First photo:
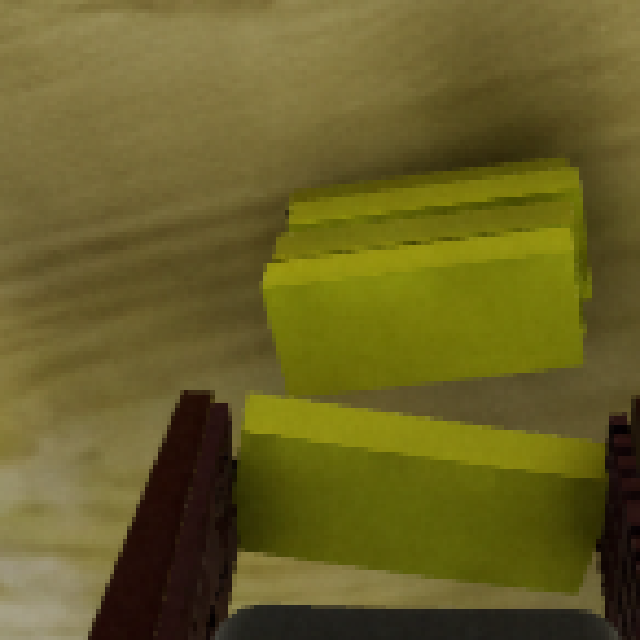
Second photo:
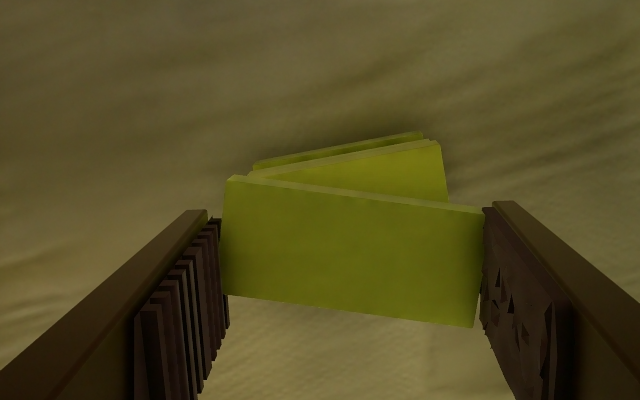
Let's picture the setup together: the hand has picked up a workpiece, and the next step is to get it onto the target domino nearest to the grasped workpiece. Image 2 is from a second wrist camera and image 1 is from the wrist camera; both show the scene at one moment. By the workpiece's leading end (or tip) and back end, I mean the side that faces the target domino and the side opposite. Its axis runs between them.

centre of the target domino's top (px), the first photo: [425, 328]
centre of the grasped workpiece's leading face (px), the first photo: [419, 478]
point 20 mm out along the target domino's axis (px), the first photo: [423, 410]
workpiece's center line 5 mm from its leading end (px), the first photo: [419, 505]
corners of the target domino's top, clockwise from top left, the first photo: [258, 286], [574, 248], [586, 367], [286, 400]
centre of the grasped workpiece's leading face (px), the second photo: [350, 244]
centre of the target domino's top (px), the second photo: [349, 204]
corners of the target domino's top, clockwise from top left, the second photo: [243, 179], [440, 142], [454, 229], [262, 264]
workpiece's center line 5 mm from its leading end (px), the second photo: [350, 252]
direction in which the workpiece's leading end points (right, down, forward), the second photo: [0.05, -0.18, 0.98]
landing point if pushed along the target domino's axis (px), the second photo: [350, 203]
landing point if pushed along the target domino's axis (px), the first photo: [424, 330]
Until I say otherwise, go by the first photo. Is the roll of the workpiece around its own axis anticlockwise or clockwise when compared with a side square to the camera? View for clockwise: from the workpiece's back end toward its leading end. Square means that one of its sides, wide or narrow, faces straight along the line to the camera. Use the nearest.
clockwise
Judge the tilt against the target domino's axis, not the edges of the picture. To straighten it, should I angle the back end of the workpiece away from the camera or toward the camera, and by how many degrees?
Toward the camera, 2 degrees
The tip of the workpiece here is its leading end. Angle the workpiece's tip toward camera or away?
away
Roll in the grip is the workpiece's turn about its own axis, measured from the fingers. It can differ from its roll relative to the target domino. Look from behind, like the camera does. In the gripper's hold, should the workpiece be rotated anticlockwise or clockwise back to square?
It should be rotated anticlockwise by 9 degrees.
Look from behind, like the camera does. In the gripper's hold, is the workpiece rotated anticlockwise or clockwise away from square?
It's rotated clockwise by 9 degrees.
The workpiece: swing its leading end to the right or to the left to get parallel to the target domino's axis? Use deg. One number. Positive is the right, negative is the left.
0
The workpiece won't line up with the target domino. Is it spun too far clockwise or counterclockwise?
It's spun 18° too far clockwise.
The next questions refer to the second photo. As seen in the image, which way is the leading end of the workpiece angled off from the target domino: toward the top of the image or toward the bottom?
bottom
